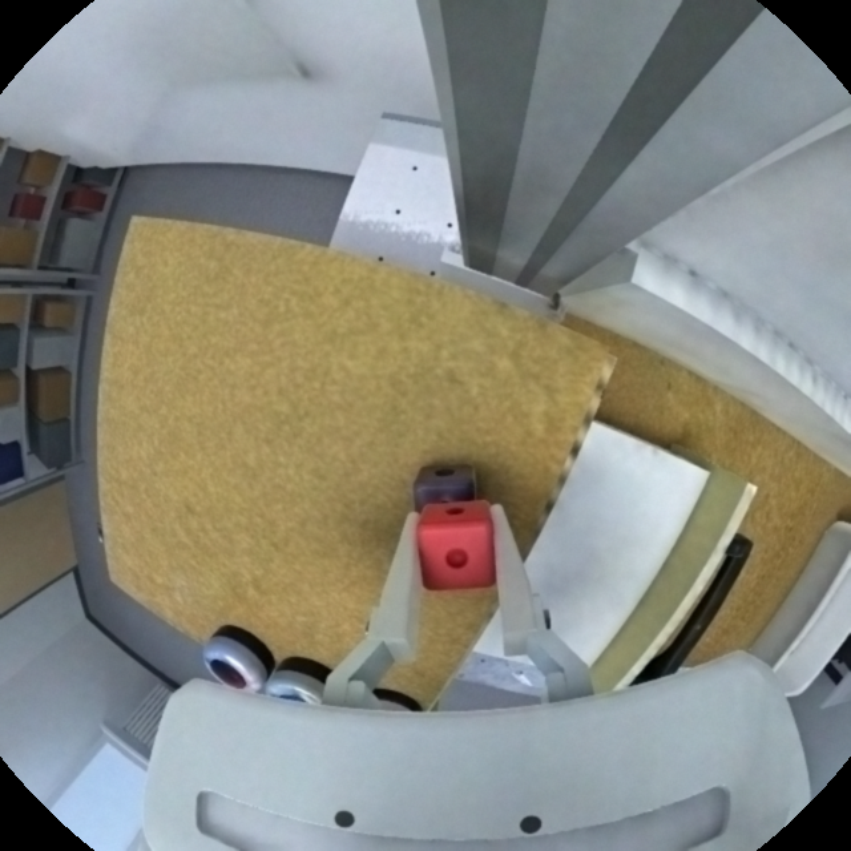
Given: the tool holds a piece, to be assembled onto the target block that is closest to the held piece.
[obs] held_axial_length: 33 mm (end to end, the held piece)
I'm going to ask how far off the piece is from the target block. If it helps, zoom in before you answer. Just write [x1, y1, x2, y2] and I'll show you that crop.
[370, 450, 540, 620]
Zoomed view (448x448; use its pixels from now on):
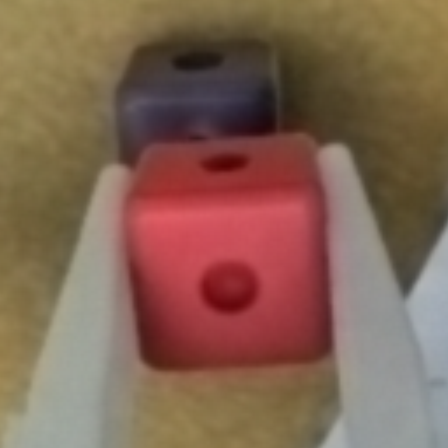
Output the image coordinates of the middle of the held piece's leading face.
(235, 216)
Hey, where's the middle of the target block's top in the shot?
(197, 164)
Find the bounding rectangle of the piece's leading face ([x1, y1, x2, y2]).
[143, 130, 322, 295]
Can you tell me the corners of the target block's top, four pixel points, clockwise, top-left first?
(112, 93), (272, 87), (278, 230), (126, 233)
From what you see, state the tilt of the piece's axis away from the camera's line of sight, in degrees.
21 degrees
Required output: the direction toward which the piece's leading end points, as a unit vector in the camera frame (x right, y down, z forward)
[0.11, -0.08, 0.99]
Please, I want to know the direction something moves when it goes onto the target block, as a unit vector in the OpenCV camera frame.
[0.12, -0.20, 0.97]
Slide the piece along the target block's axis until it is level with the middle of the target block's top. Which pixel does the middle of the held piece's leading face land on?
(238, 180)
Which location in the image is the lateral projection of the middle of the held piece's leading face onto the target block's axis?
(190, 198)
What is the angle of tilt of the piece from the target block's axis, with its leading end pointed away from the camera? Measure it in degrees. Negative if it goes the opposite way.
7
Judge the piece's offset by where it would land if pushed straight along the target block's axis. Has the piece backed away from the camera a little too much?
Yes
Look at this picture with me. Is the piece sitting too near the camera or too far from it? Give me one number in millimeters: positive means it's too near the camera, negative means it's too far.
-3 mm
